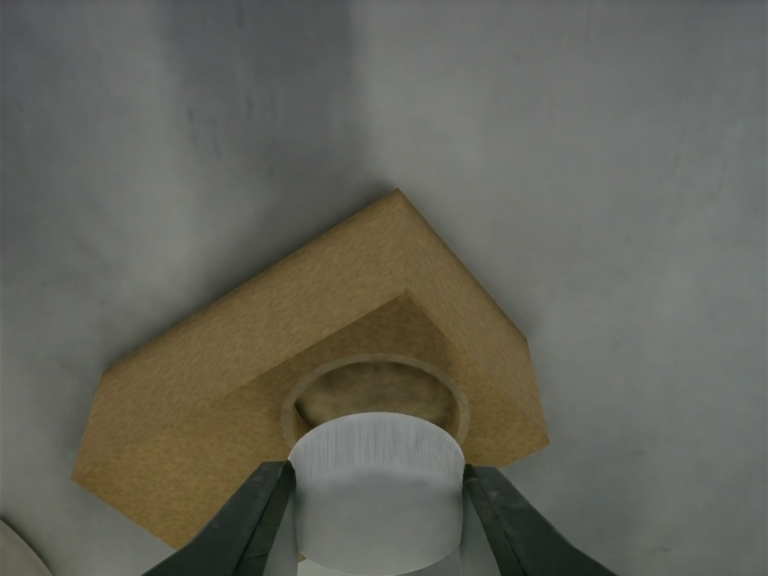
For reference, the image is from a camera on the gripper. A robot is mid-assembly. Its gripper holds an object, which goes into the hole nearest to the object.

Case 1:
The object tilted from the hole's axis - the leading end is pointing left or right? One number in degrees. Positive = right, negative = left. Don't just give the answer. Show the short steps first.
Leading end at (375, 468)
10 mm back along its center line: (377, 523)
If it were straight, that would be at (377, 520)
The difference has a component of 0.2 px right
At about 6.65 px/mm, that's 0.2 / 6.65 = 0.0 mm
Its back end leans asin(0.0 / 10) = 0° that way
=> 0
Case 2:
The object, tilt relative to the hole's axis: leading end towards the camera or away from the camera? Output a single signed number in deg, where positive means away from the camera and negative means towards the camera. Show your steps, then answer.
If it were straight, the object would be seen about 50° from end-on
It's seen about 54° from end-on
Its back end leans 54 - 50 = 4° away from the camera, so its leading end points towards the camera
=> -4
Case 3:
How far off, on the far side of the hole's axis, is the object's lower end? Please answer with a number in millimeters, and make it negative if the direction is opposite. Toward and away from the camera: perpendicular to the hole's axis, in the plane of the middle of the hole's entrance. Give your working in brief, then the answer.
Leading end at (375, 468), hole at (375, 422)
Gap along the axis ≈ 12.1 mm
Pushed straight in, it lands at (374, 412)
Its miss has a component of 9.8 px towards the camera
Scale that way ≈ 4.07 px/mm
Offset = 9.8 / 4.07 = 2.4 mm
=> -2.4
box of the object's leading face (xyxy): [286, 411, 464, 519]
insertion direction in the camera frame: [-0.03, -0.63, 0.78]
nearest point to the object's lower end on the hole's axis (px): (377, 478)
